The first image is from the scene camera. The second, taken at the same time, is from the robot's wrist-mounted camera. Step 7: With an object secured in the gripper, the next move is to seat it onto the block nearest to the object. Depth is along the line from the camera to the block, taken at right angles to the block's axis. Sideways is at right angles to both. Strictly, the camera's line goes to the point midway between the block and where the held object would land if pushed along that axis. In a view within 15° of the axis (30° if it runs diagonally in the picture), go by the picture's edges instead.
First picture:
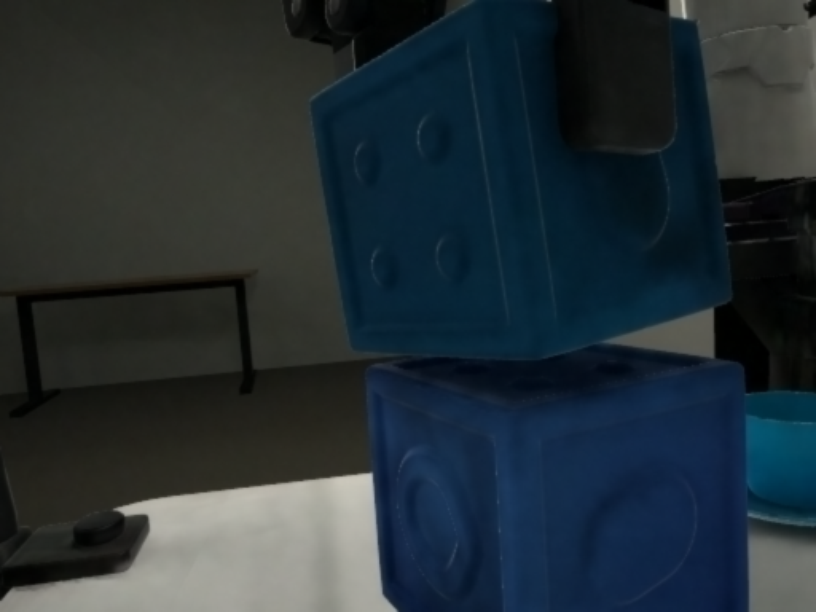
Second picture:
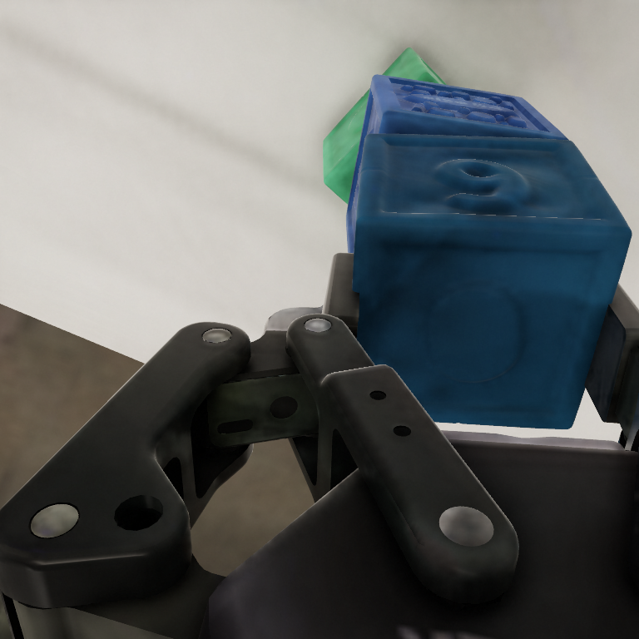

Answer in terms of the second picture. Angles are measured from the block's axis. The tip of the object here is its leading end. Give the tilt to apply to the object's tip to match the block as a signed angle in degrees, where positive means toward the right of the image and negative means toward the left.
-5°

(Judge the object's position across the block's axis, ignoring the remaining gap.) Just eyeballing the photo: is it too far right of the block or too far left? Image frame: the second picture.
It's too far left.

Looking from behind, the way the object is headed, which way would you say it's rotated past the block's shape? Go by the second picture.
Counterclockwise.
